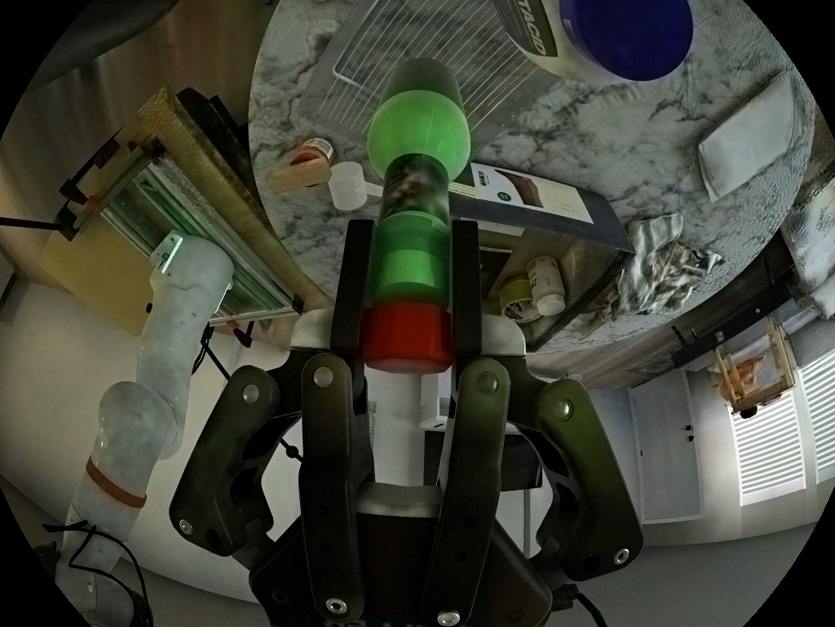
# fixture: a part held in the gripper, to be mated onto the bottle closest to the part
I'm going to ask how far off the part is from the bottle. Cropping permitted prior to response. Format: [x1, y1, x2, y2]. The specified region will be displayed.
[320, 240, 470, 390]
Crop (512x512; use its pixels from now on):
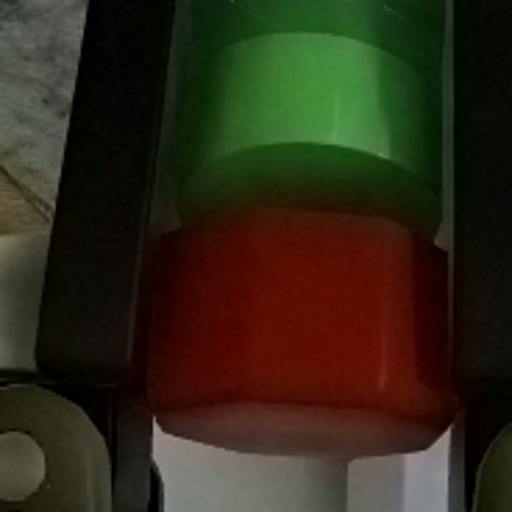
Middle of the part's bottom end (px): [307, 268]
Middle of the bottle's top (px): [307, 221]
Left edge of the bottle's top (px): [173, 214]
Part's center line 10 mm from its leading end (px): [301, 390]
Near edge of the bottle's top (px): [312, 141]
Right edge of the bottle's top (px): [442, 228]
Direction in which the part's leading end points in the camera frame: [0.04, -0.93, 0.37]
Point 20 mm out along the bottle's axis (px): [295, 454]
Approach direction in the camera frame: [0.03, -0.86, 0.51]
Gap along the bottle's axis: 4.3 mm
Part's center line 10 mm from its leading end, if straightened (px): [301, 383]
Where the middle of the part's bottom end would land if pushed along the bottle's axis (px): [310, 222]
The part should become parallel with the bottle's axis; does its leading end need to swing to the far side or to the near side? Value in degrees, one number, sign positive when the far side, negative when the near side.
9
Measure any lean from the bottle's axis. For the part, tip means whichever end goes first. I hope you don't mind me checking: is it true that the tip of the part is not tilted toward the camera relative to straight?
No
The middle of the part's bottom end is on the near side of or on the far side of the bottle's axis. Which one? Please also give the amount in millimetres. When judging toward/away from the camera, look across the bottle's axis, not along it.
0.1 mm to the far side
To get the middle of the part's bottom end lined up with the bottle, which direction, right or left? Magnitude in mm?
0.2 mm left
